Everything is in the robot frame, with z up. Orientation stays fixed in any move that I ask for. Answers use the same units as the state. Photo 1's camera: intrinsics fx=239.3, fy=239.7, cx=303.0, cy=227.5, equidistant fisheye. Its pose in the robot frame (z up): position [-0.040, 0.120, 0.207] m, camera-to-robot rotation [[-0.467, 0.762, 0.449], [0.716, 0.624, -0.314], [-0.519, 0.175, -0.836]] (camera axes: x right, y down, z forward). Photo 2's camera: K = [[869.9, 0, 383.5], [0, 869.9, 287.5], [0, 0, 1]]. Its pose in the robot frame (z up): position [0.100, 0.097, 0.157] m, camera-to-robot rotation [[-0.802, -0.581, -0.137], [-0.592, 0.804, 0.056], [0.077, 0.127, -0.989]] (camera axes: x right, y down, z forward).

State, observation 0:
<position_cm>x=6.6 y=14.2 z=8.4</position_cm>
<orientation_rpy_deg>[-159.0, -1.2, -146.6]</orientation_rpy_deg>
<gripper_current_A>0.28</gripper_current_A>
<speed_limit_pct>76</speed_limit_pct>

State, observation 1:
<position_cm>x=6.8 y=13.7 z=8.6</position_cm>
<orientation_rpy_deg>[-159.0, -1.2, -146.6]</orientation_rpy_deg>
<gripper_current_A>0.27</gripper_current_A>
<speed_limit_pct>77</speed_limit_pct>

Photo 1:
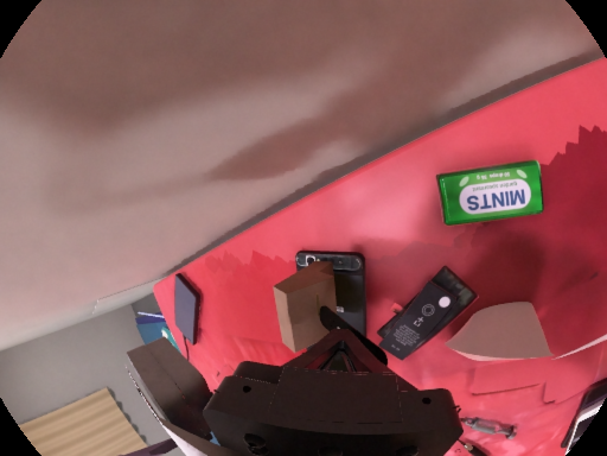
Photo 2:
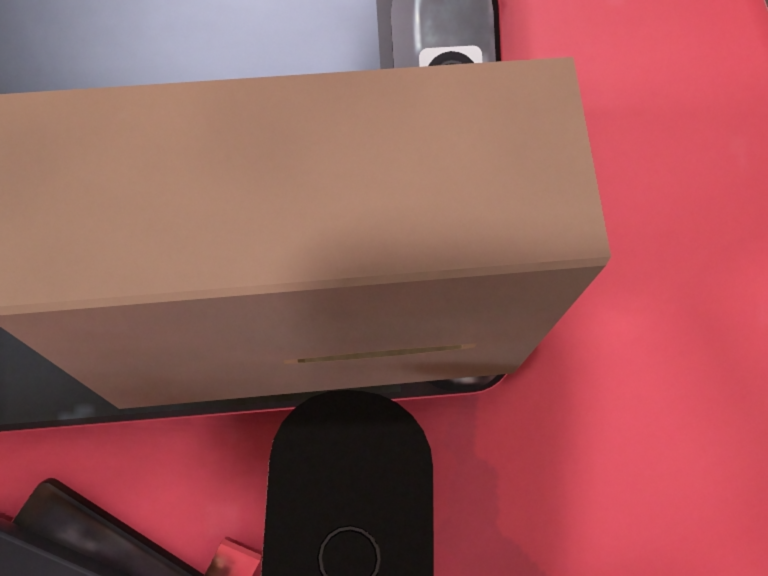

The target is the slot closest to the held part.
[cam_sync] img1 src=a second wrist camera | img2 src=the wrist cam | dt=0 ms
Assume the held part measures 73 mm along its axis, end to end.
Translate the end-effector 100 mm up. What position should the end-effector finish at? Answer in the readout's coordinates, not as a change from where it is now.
x=6.8 y=13.7 z=18.6
